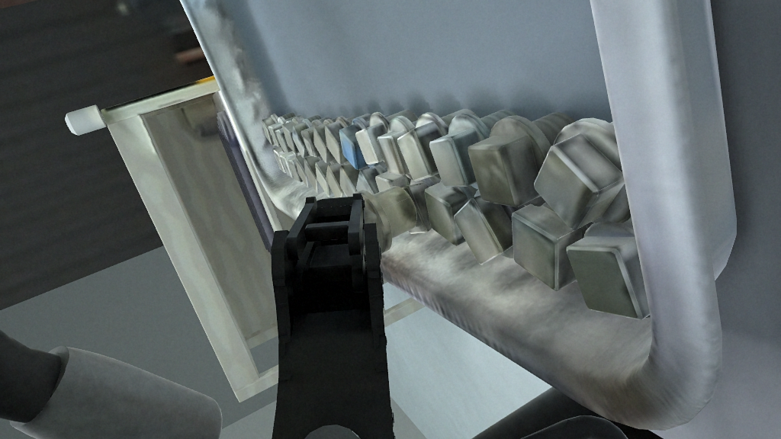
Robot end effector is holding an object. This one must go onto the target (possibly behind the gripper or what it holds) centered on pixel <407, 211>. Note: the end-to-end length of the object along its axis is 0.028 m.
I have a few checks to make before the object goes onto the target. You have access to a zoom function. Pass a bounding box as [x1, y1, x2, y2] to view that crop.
[350, 160, 450, 260]
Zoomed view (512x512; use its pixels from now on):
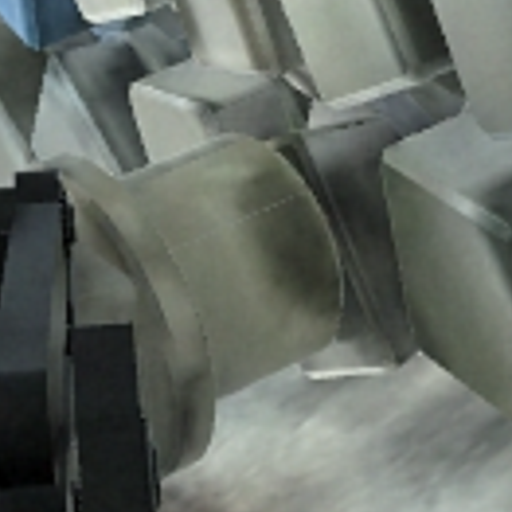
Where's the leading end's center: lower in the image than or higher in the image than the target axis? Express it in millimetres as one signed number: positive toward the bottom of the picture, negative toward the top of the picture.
-2.4
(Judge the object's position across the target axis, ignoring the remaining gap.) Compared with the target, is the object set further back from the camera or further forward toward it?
Further forward
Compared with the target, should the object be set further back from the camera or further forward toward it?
Further back
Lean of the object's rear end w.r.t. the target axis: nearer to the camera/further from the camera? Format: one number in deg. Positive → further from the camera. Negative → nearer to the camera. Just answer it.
-8
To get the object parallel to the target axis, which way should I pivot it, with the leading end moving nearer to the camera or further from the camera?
Nearer
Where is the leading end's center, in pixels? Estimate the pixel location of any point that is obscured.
x=278, y=239
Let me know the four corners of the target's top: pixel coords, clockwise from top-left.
x=207, y=161, x=292, y=131, x=392, y=375, x=299, y=383
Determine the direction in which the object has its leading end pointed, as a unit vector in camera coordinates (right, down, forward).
[0.82, -0.37, 0.44]
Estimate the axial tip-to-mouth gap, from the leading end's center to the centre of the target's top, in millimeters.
1.9
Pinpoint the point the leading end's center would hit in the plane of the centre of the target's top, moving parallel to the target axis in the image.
x=298, y=231
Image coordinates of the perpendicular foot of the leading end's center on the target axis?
x=276, y=272
